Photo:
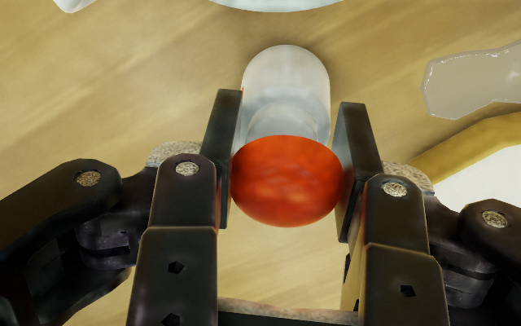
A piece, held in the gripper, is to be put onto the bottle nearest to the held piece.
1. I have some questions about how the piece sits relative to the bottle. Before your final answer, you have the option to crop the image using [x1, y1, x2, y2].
[190, 60, 420, 290]
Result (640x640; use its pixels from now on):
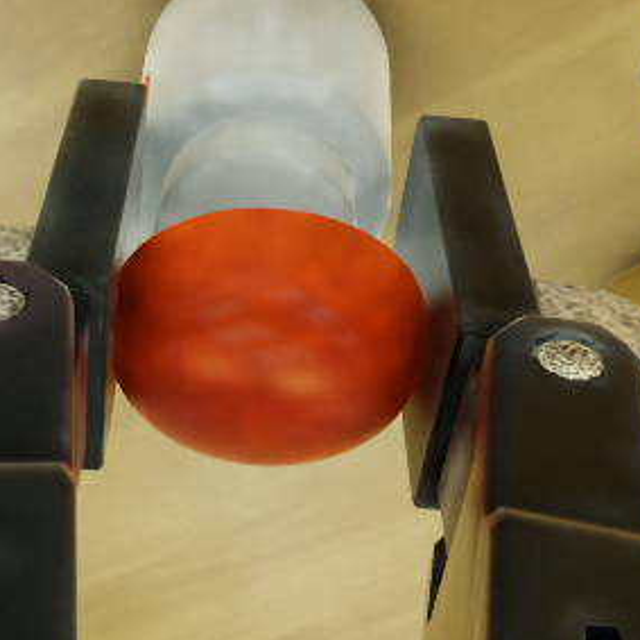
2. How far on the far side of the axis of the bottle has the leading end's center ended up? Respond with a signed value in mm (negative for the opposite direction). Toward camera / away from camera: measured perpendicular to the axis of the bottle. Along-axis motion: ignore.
-2.3
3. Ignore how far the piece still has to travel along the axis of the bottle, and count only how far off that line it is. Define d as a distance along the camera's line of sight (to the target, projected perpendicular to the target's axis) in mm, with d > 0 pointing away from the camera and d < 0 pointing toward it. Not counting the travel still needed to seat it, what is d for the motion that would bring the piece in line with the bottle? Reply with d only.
2.3
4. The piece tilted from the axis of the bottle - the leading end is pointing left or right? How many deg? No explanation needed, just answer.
0 degrees
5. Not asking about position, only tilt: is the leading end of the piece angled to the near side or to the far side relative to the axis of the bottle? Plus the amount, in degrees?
20 degrees to the near side
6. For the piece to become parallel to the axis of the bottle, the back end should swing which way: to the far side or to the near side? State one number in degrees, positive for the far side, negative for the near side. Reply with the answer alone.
-20
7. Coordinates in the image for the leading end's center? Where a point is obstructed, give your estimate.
(266, 311)
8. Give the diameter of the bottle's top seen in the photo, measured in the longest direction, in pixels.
205
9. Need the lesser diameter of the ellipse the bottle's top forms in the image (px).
179
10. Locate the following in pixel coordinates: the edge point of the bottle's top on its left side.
(151, 239)
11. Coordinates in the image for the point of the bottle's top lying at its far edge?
(250, 332)
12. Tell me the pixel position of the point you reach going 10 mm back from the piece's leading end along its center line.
(262, 399)
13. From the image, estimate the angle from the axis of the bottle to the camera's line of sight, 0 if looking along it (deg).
29
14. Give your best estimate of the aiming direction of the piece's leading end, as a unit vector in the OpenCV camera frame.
[0.08, -0.77, 0.63]
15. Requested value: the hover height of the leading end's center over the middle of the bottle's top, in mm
17.2
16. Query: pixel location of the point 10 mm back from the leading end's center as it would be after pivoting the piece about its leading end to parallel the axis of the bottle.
(264, 371)
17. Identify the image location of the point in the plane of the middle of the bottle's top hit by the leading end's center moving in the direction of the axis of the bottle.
(270, 227)
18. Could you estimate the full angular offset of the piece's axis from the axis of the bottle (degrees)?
20
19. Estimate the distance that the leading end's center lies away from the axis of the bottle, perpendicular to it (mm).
2.8
